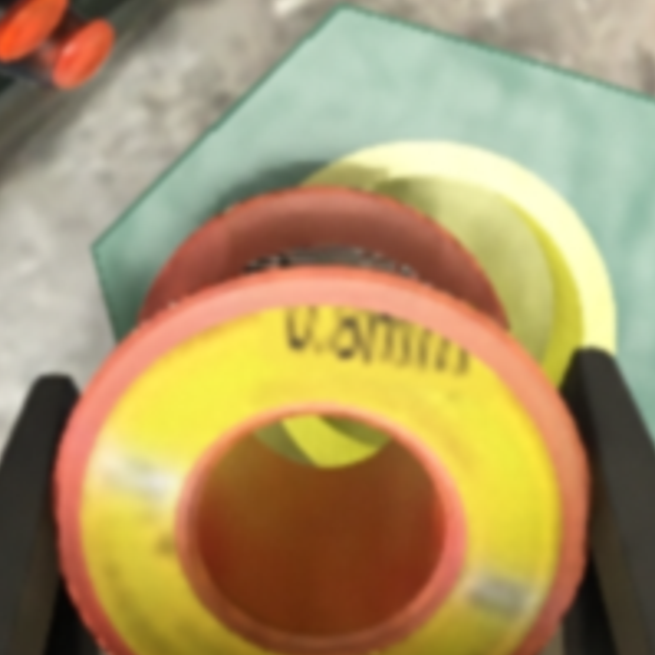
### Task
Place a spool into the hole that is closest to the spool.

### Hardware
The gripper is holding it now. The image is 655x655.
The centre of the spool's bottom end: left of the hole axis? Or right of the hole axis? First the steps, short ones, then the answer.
Leading end at [324, 378], hole at [424, 343]
Gap along the axis ≈ 29.0 mm
Pushed straight in, it lands at [327, 334]
Its miss has a component of 96.6 px left
Scale that way ≈ 6.98 px/mm
Offset = 96.6 / 6.98 = 13.8 mm
=> Left
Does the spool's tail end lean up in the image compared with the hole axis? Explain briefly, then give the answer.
Leading end at [324, 378]
30 mm back along its center line: [317, 474]
If it were straight, that would be at [319, 446]
The difference has a component of 29.0 px down in the image
At about 9.97 px/mm, that's 29.0 / 9.97 = 2.9 mm
Its tail end leans asin(2.9 / 30) = 6° that way, so its leading end points up in the image
=> No
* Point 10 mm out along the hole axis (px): [429, 357]
